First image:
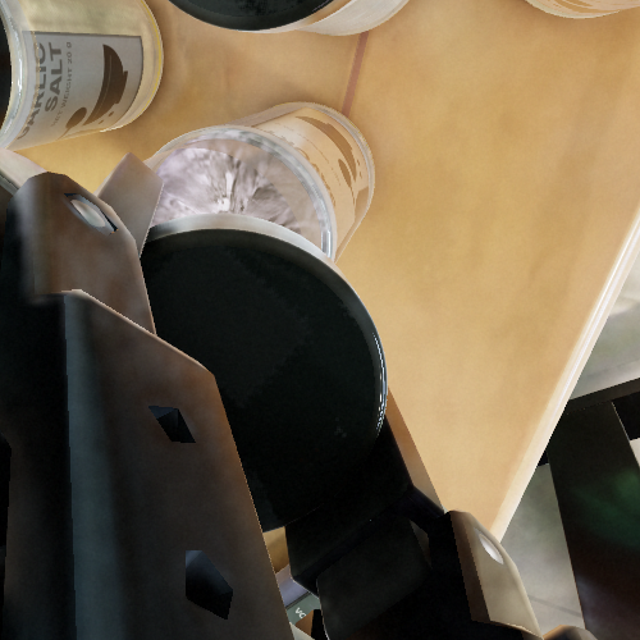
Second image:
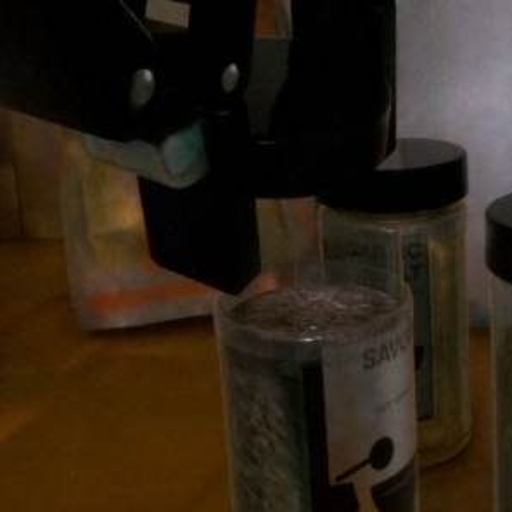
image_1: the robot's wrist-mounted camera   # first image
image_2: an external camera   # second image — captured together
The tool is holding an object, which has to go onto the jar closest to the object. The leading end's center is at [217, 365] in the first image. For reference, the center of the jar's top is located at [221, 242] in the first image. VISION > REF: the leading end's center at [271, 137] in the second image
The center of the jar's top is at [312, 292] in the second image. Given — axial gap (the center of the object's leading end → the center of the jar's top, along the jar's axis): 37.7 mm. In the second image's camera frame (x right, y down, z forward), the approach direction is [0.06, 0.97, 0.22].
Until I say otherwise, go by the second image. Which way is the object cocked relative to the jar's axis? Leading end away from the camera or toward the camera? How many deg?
away, 18°
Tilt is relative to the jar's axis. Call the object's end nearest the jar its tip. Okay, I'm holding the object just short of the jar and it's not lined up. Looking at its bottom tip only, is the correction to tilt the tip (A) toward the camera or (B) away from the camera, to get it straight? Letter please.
A
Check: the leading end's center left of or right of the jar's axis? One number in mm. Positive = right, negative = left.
-6
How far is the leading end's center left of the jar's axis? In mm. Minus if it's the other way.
6
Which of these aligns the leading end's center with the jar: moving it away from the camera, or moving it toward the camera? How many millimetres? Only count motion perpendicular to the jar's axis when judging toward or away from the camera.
away, 13 mm
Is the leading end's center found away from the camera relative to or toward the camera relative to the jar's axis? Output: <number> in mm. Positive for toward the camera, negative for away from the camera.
13
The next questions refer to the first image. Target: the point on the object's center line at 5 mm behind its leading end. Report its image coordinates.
[218, 378]
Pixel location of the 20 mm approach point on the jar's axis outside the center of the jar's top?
[185, 272]
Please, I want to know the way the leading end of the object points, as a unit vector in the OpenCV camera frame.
[-0.01, -0.35, 0.94]
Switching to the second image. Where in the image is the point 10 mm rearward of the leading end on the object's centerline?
[273, 91]
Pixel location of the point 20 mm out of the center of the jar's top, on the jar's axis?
[306, 204]
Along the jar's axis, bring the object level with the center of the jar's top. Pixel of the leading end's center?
[284, 316]
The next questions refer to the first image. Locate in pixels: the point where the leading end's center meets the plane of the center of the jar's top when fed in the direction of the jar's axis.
[279, 285]
